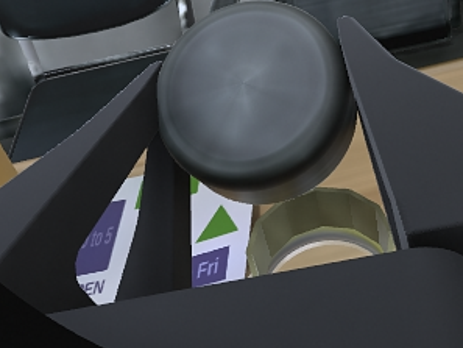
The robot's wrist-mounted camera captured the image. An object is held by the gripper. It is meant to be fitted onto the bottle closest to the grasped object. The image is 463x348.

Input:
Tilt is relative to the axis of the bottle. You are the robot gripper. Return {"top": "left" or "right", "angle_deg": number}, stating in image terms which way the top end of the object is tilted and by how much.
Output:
{"top": "left", "angle_deg": 8}
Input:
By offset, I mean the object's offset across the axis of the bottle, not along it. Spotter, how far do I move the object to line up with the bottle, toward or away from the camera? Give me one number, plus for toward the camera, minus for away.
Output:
+13.8 mm
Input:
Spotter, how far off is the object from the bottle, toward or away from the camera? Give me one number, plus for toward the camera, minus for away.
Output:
-13.8 mm
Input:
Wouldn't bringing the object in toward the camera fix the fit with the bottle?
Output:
Yes
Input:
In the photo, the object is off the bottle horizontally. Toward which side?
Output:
The left side
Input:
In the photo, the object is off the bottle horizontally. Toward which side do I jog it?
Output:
The right side
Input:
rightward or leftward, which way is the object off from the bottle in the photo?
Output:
leftward
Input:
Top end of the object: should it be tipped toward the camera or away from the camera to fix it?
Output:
away
